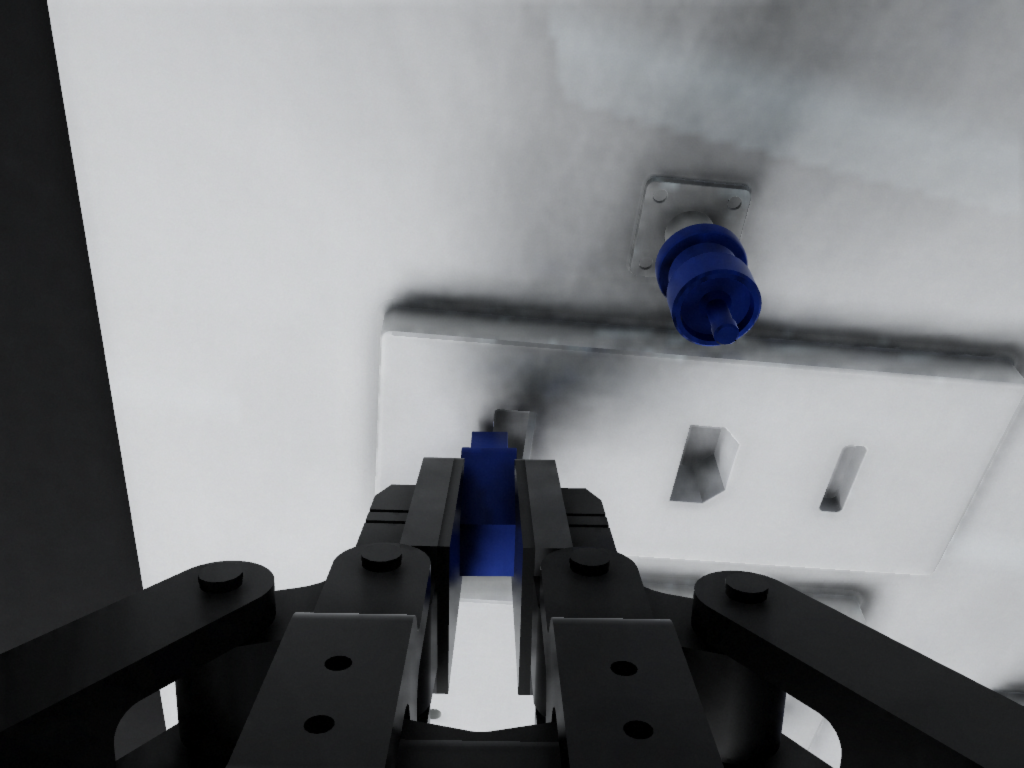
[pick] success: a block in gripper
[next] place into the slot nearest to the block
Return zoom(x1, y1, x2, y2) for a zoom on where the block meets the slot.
zoom(370, 380, 660, 670)
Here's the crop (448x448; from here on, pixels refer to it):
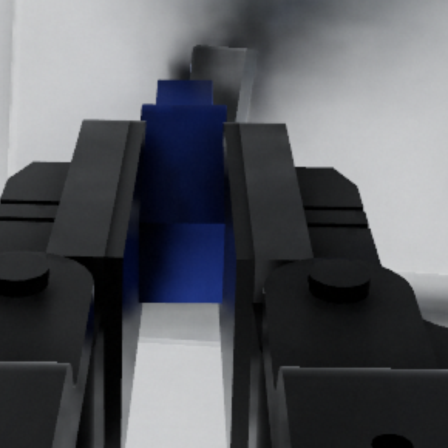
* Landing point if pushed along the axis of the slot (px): [184, 127]

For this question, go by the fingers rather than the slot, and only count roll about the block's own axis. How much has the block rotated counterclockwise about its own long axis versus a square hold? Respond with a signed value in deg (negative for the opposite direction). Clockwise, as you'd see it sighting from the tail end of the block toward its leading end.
1
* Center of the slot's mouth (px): [216, 112]
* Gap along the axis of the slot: 3.9 mm

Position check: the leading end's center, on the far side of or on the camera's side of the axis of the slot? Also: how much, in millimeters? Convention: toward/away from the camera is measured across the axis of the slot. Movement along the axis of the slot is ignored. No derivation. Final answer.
Far side, 2.3 mm

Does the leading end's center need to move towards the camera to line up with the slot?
Yes

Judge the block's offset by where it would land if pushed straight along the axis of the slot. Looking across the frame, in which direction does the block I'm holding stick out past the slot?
To the left.

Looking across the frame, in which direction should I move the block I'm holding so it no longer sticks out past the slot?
To the right.
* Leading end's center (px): [184, 148]
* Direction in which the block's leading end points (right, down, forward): [-0.01, -0.36, 0.93]

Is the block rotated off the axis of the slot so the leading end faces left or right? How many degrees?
0°

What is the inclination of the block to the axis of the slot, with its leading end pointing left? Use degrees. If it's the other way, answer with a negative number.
0

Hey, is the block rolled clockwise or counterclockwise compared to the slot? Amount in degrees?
Counterclockwise, 5°
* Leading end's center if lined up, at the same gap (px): [217, 133]
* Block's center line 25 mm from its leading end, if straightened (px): [184, 303]

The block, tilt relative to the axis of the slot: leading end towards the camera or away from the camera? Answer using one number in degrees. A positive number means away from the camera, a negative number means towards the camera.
14

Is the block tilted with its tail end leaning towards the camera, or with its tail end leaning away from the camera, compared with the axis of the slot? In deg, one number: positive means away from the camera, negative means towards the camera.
-14
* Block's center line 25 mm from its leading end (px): [181, 258]
